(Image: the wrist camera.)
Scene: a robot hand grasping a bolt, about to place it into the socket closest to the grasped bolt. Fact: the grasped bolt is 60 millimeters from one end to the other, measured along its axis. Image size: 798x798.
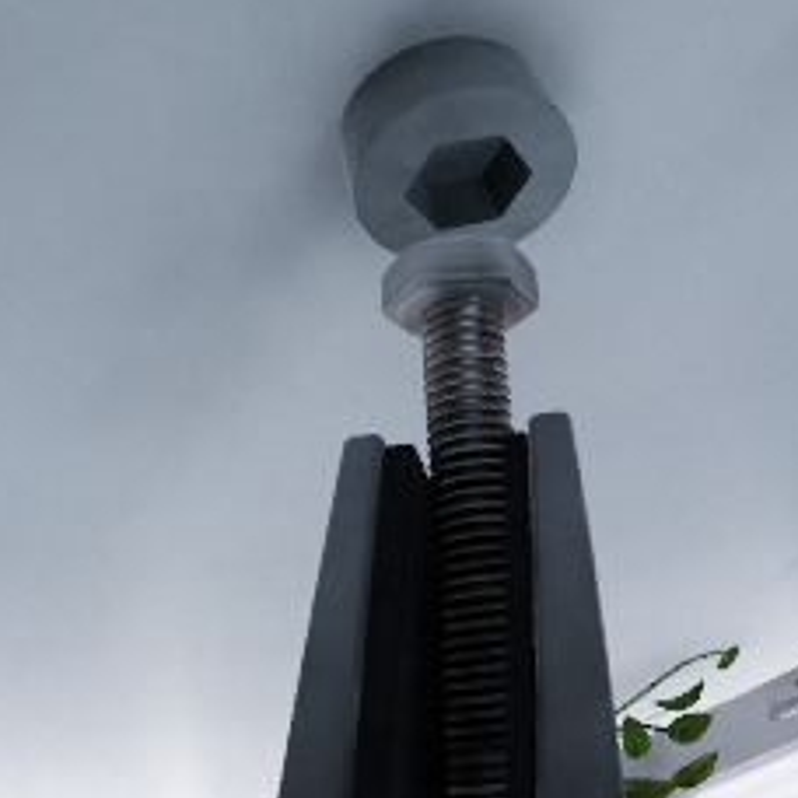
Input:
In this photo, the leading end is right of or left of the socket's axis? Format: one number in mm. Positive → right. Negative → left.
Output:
-5.3

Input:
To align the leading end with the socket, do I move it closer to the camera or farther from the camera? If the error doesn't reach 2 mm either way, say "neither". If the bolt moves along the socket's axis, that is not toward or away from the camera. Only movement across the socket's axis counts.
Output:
farther

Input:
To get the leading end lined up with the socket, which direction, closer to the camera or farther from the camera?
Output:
farther

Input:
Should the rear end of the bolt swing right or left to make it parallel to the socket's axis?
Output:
right

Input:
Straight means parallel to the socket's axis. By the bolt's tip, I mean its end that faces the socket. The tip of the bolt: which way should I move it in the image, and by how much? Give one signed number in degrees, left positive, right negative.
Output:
13°

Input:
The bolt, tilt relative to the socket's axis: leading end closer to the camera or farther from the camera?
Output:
closer

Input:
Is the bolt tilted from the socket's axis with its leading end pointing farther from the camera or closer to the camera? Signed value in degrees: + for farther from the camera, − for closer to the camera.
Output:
-9
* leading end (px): (458, 269)
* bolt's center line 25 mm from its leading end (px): (473, 474)
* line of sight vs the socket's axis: 45°
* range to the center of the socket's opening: 11.8 cm
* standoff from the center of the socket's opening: 22.4 mm
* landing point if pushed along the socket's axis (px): (416, 152)
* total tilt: 16°
